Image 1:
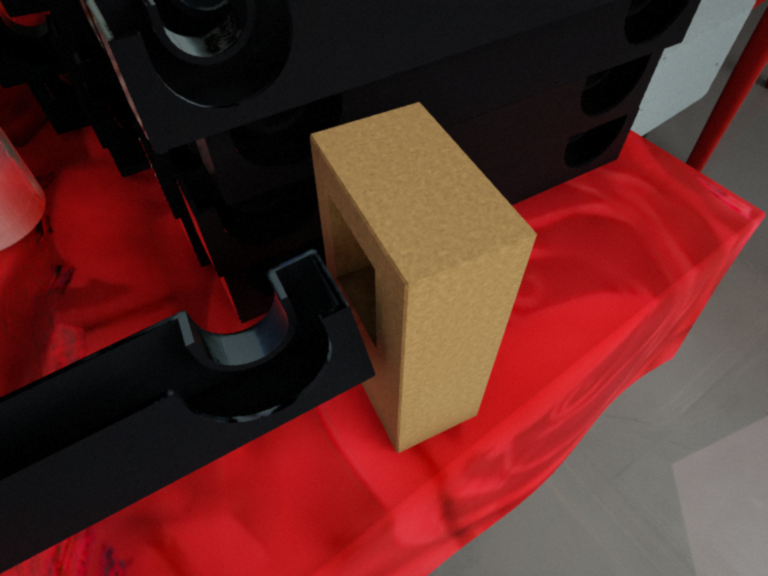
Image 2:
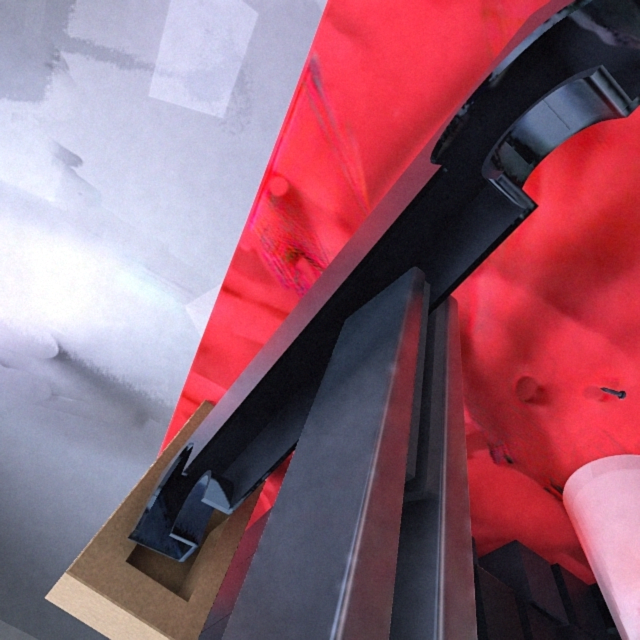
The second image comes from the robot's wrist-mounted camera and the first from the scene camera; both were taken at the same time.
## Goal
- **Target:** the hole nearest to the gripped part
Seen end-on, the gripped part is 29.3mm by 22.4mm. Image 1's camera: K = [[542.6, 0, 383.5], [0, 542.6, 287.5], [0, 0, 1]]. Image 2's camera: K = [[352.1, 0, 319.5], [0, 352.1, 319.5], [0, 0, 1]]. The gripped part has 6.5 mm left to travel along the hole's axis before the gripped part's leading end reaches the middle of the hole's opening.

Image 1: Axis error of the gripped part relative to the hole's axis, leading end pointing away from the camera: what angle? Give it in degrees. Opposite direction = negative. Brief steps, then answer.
If it were straight, the gripped part would be seen about 79° from end-on
It's seen about 86° from end-on
Its back end leans 86 - 79 = 7° away from the camera, so its leading end points toward the camera
Answer: -7
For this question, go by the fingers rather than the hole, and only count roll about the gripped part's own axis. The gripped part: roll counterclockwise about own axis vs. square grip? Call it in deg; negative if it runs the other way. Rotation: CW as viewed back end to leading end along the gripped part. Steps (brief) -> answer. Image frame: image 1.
Across its leading end, its midline runs from (330, 285) to (363, 343)
Square in the fingers, that would run from (330, 286) to (363, 343)
So it's rolled about 1° clockwise
Answer: -1
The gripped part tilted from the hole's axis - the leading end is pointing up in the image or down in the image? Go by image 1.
up
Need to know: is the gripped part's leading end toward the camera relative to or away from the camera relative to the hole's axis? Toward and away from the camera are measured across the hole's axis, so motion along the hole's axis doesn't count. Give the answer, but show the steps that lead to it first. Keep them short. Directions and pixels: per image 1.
Image 1: leading end at (346, 313), hole at (353, 274)
Image 2: leading end at (171, 514), hole at (183, 536)
Let g be the gap along the axis, d the offset away from image 1's camera, and s the offset downward in image 1
s ≈ 8.8 mm
In image 1 it looks 5.2 mm out along the axis: 0.98 g + 0.22 d - 0.01 s = 5.2
In image 2 it looks 0.6 mm out along the axis: 0.45 g + 0.86 d + 0.22 s = 0.6
Solving: g = 6.5 mm, d = -5.0 mm
Answer: toward
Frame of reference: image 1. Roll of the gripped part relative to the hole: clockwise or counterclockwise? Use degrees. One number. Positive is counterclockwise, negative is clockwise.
8
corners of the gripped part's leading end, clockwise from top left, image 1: (314, 247), (349, 305), (376, 375), (343, 318)
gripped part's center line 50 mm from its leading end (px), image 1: (160, 406)
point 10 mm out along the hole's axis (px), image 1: (318, 287)
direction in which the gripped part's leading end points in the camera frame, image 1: [0.88, -0.44, 0.16]
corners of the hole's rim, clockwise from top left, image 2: (179, 481), (229, 516), (188, 602), (125, 561)
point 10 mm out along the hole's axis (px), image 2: (193, 527)
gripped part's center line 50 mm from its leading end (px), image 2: (236, 440)
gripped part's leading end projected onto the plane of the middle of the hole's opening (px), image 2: (164, 520)
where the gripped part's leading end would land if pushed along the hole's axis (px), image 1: (369, 303)
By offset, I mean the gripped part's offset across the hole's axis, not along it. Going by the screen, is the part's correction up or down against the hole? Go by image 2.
The correction is down on the screen.
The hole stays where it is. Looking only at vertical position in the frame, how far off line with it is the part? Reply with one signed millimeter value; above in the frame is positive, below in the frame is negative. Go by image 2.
+3.7 mm
